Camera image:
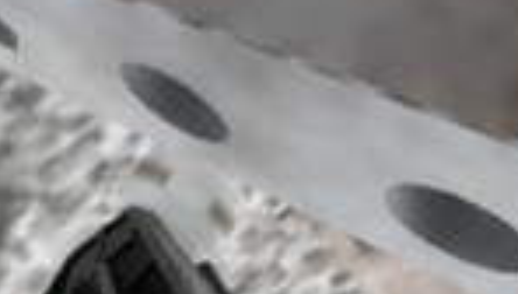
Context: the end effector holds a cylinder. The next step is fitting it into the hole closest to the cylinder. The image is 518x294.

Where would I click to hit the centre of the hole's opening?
(173, 104)
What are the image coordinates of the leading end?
(201, 169)
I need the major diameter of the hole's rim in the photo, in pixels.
130 px
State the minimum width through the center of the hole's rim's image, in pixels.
41 px
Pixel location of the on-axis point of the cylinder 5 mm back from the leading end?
(184, 196)
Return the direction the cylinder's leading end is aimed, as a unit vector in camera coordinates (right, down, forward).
[0.50, -0.77, 0.39]
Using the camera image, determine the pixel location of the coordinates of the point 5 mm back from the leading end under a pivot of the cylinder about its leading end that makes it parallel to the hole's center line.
(183, 196)
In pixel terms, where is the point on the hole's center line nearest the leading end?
(153, 132)
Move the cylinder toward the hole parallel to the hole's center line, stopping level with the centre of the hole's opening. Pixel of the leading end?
(219, 140)
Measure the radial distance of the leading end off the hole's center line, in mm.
9.6 mm
